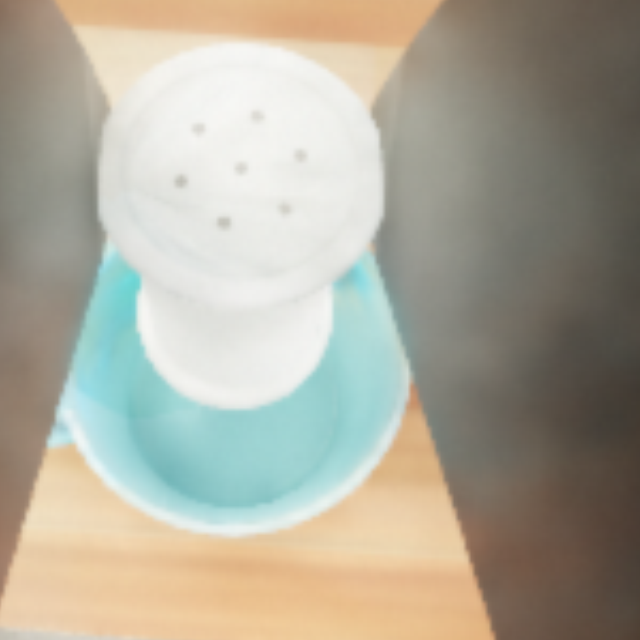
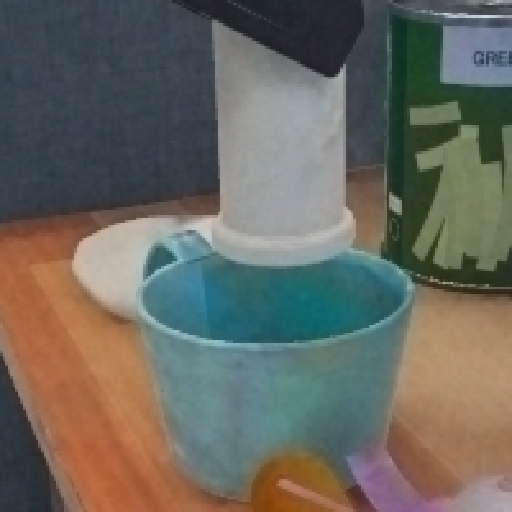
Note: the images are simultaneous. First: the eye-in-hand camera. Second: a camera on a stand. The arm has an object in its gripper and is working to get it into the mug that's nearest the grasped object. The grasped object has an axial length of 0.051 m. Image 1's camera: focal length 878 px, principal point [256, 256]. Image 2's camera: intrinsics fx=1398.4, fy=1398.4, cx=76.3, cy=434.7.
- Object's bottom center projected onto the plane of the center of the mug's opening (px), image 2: [283, 288]
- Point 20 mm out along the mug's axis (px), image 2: [271, 199]
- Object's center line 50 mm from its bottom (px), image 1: [241, 169]
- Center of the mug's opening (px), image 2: [273, 289]
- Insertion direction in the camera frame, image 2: [0.08, 0.88, 0.46]
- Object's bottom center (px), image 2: [283, 241]
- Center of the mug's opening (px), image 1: [234, 348]
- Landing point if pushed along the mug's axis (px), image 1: [235, 334]
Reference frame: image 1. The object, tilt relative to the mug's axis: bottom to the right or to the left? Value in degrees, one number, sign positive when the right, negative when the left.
-1
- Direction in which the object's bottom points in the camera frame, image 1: [-0.03, 0.36, 0.93]
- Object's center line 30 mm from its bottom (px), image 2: [280, 100]
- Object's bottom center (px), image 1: [235, 315]
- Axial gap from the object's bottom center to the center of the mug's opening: 10.3 mm
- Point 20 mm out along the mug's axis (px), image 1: [233, 310]
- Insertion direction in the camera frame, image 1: [-0.01, 0.38, 0.93]
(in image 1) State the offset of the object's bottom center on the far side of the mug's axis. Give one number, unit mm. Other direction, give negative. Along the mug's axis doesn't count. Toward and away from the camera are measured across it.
2.3
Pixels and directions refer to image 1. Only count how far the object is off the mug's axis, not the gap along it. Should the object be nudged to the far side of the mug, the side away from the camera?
No
